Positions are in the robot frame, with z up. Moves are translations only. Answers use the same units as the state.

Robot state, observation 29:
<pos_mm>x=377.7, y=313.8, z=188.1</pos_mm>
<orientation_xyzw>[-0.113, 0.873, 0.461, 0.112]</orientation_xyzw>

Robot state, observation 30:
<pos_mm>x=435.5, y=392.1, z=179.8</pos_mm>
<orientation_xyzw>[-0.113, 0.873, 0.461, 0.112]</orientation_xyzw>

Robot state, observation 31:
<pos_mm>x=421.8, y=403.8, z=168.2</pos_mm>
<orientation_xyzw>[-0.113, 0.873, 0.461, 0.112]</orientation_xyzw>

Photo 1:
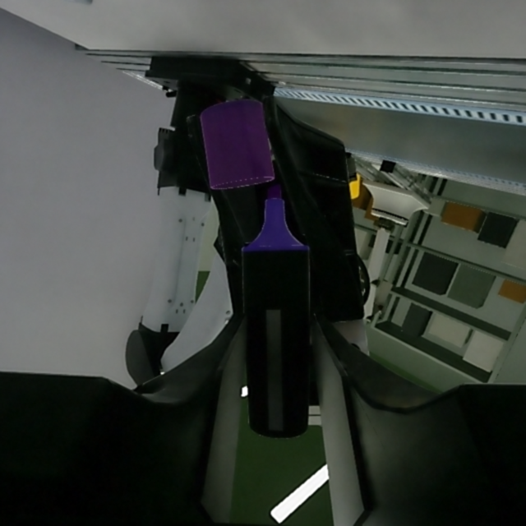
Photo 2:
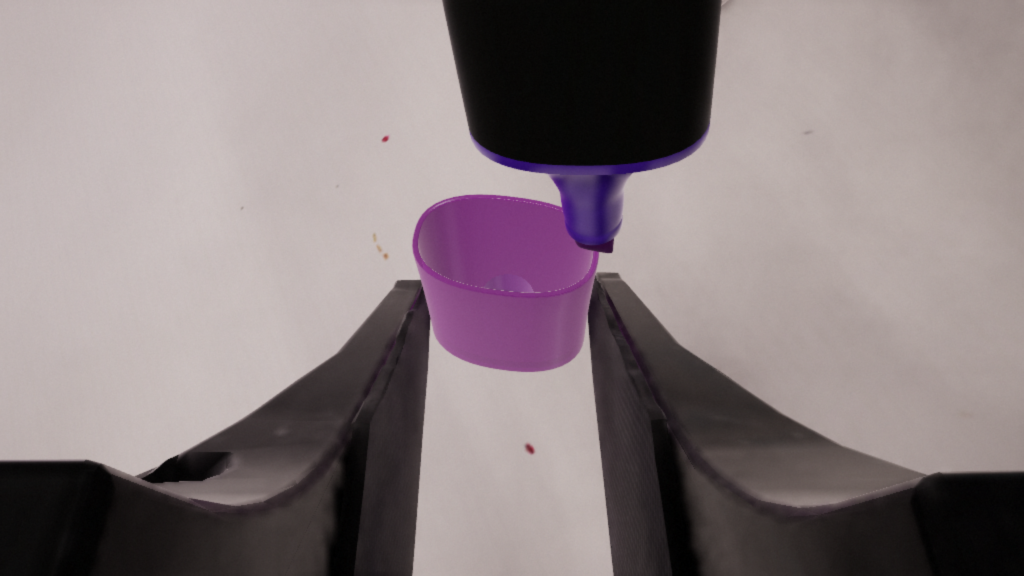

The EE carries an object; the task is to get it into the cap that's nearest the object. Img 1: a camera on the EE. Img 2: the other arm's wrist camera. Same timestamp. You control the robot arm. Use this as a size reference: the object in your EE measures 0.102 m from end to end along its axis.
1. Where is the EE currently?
x=421.8, y=403.8, z=168.2

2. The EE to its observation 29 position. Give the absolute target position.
x=377.7, y=313.8, z=188.1
